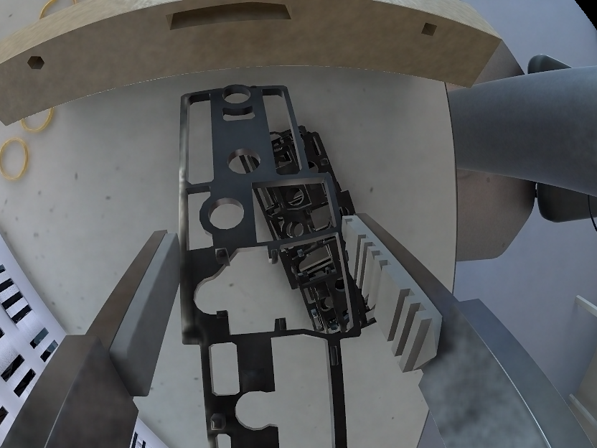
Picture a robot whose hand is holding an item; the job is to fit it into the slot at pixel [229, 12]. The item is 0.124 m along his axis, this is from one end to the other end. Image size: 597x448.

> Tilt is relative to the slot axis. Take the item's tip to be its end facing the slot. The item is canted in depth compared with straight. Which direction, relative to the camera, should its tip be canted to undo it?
Toward the camera
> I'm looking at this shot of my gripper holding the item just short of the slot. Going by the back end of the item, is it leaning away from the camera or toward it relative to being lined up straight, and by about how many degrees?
Toward the camera, 2°
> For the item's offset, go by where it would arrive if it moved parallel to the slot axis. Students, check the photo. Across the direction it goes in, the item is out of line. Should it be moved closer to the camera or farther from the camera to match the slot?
Closer
